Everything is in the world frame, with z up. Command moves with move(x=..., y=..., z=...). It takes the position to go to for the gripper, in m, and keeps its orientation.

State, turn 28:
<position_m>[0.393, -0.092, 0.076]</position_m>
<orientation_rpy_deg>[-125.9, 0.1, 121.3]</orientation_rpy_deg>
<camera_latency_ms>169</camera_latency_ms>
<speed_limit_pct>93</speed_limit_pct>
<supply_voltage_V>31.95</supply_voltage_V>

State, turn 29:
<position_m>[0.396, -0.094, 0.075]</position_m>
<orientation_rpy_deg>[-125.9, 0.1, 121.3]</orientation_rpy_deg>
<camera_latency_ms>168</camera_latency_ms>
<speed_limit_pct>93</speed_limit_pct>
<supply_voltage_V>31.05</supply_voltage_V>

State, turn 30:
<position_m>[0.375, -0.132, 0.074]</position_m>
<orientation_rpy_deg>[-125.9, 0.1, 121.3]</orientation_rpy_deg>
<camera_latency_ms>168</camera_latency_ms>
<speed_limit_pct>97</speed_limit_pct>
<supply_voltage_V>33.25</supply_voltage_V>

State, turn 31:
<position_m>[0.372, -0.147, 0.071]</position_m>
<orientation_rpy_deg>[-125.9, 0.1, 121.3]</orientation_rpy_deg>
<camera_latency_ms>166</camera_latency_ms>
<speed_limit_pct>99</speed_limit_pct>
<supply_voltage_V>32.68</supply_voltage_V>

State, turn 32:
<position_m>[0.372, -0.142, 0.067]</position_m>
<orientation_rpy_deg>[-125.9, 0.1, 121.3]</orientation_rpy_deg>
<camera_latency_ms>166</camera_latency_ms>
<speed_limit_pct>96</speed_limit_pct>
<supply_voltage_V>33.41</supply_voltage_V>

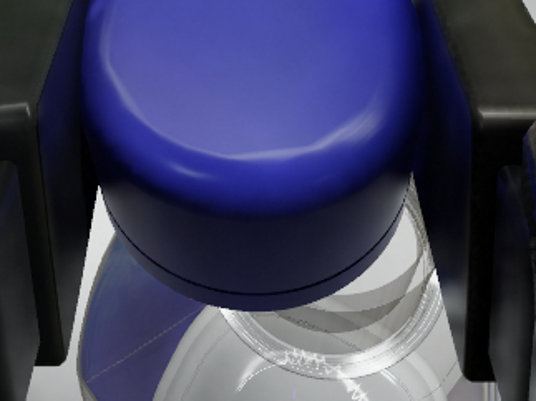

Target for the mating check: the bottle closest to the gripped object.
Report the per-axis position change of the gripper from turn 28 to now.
[-0.021, -0.050, -0.009]
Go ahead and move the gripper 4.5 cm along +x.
move(x=0.417, y=-0.142, z=0.067)
